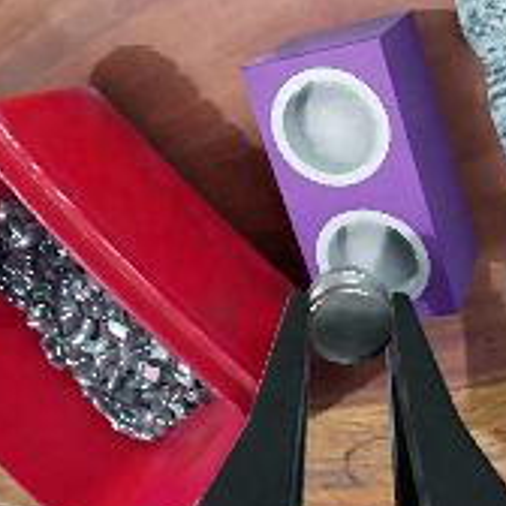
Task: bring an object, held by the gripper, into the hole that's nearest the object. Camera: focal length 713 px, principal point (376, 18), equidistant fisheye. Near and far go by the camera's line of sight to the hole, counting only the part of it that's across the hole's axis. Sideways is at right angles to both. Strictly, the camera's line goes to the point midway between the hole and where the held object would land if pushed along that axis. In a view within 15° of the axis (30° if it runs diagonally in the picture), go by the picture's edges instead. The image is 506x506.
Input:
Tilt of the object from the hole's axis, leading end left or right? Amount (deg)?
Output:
Left, 15.1°

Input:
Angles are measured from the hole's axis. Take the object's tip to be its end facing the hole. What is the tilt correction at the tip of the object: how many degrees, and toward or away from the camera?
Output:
13.5° toward the camera

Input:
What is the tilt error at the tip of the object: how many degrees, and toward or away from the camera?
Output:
13.5° away from the camera

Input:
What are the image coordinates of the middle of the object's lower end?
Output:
(348, 301)

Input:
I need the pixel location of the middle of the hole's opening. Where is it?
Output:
(371, 262)

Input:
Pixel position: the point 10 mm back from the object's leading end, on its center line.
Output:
(349, 326)

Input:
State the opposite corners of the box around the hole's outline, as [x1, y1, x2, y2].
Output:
[327, 220, 418, 301]

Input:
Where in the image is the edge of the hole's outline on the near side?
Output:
(391, 227)

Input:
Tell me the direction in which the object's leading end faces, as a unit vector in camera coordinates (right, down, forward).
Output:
[-0.06, -0.11, 0.99]

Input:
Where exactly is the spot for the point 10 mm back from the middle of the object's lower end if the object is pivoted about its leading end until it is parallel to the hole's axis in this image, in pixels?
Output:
(332, 329)

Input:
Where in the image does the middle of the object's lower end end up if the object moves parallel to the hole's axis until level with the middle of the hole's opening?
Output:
(370, 263)

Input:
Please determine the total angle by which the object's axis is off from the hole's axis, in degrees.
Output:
20.1°
